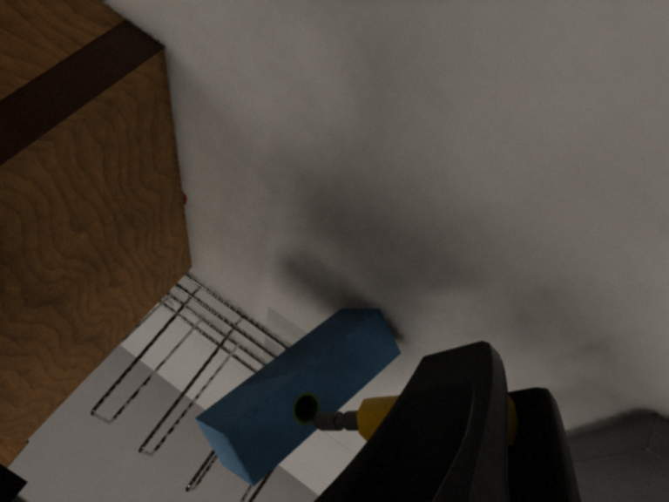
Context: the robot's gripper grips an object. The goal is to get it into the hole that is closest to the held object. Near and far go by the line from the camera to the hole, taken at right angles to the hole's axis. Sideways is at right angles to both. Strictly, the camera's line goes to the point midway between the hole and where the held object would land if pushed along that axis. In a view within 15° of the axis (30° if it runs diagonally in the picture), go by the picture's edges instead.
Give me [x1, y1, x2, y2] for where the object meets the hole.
[230, 330, 370, 470]
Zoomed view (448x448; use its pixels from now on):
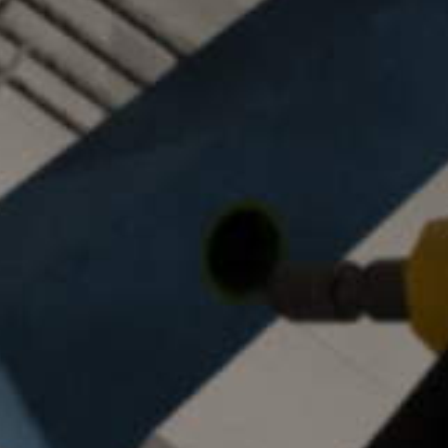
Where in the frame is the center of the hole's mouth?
(244, 251)
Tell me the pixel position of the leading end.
(269, 293)
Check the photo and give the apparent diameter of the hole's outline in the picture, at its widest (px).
89 px
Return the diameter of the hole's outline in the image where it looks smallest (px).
70 px
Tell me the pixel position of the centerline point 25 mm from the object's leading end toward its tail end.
(424, 289)
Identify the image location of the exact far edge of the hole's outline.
(277, 262)
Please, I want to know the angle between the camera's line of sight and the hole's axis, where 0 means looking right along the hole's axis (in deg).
33 deg
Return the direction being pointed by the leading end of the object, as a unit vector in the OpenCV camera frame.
[-0.63, 0.27, 0.73]
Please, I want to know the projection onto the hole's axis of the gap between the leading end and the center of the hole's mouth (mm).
15.9 mm
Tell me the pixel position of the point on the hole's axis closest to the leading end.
(318, 275)
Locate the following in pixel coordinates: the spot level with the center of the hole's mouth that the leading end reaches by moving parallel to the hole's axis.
(197, 268)
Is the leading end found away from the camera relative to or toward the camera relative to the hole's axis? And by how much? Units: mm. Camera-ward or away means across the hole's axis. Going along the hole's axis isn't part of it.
toward, 5.5 mm
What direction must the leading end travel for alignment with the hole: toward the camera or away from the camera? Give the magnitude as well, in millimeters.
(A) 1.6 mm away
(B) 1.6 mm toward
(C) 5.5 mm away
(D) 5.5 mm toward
C
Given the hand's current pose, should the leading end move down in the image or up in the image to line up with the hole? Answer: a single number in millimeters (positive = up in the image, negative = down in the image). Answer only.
3.4
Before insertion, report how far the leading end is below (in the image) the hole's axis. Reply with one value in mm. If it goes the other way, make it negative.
3.4
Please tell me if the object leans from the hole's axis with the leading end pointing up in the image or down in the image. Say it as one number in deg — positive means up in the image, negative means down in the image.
-12
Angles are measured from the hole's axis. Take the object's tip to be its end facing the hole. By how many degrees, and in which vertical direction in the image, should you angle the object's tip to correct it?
12° up
